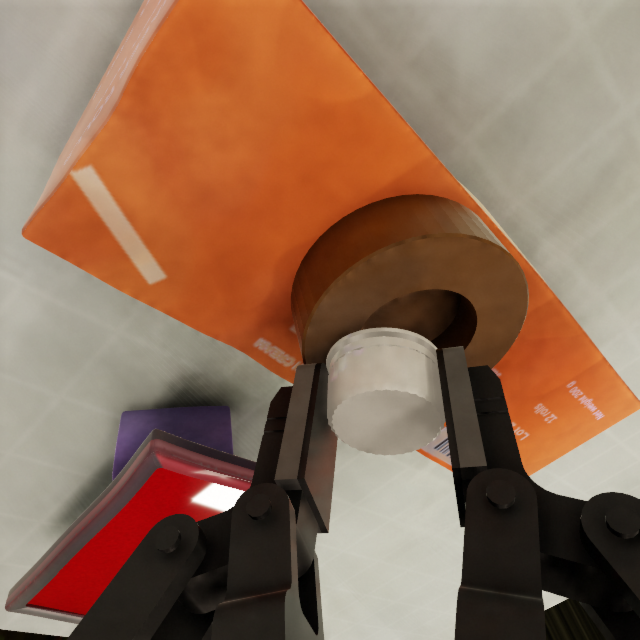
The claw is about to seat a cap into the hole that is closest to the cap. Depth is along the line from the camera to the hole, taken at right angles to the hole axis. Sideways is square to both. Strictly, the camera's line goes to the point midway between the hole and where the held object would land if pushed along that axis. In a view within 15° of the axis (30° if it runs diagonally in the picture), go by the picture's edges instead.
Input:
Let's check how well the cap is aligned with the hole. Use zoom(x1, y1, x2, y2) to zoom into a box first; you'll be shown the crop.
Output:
zoom(230, 220, 520, 510)
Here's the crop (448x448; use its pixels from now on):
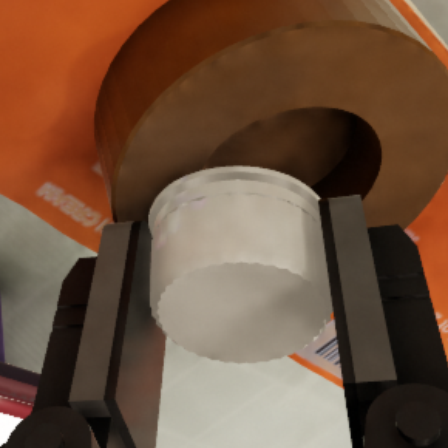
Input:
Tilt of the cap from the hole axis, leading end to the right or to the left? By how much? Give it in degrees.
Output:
right, 15 deg
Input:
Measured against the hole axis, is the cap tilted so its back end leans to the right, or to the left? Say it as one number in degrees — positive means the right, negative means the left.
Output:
-15
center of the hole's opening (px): (289, 179)
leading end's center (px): (237, 228)
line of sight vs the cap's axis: 46 deg
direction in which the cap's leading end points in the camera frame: [0.08, -0.65, 0.75]
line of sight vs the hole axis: 47 deg
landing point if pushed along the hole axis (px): (230, 209)
